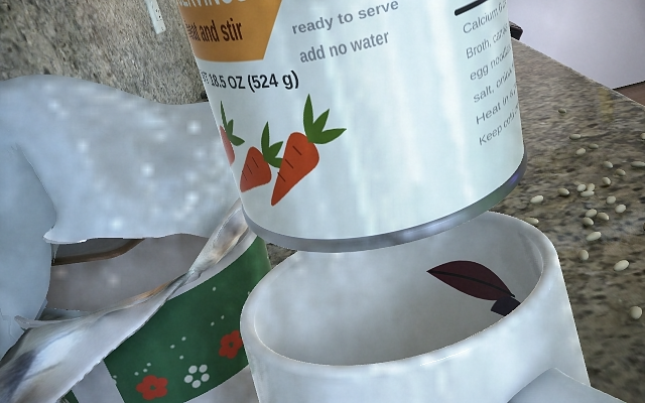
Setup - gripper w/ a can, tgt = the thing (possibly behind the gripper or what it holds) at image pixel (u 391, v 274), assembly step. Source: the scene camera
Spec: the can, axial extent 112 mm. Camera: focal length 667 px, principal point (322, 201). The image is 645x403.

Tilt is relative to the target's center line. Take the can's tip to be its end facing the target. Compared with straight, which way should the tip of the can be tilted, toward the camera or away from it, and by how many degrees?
Toward the camera, 6°
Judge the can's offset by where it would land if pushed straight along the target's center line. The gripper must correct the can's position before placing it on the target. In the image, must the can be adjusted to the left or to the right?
To the left
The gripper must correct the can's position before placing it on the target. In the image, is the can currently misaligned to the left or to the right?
To the right
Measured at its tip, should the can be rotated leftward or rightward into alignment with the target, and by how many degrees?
Rightward, 2°
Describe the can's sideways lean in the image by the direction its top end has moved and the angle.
Right, 2°
